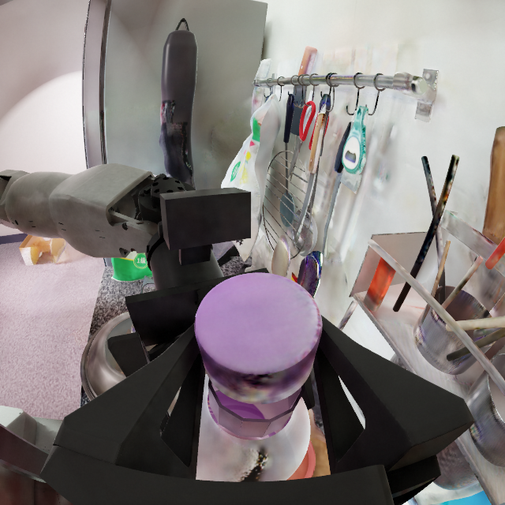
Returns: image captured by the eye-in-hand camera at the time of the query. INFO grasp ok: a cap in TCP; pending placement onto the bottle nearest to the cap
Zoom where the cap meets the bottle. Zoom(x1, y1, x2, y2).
zoom(150, 270, 350, 470)
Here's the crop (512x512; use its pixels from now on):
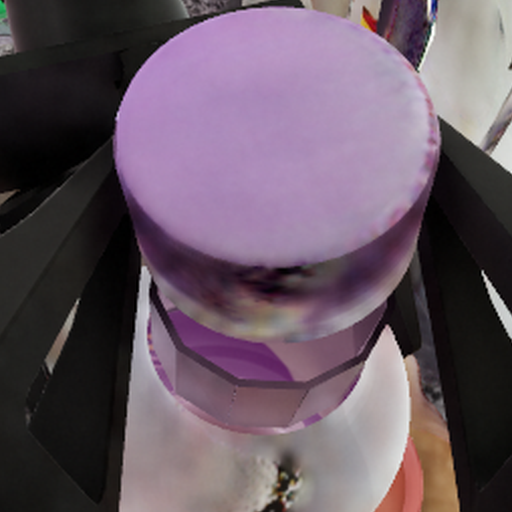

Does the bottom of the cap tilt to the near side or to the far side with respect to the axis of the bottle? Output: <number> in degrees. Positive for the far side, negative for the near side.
7

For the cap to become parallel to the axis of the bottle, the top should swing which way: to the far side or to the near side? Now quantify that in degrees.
Far side, 7°

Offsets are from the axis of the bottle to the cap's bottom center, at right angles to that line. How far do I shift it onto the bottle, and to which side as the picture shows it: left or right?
2.3 mm to the right

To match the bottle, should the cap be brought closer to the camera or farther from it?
Closer
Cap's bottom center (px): (277, 210)
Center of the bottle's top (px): (275, 277)
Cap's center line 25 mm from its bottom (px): (276, 128)
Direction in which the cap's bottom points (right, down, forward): [0.02, 0.77, 0.64]
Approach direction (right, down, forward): [-0.10, 0.83, 0.55]
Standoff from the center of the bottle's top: 6.1 mm
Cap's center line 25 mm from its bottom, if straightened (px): (298, 115)
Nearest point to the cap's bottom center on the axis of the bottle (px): (279, 259)
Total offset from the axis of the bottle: 10.0 mm
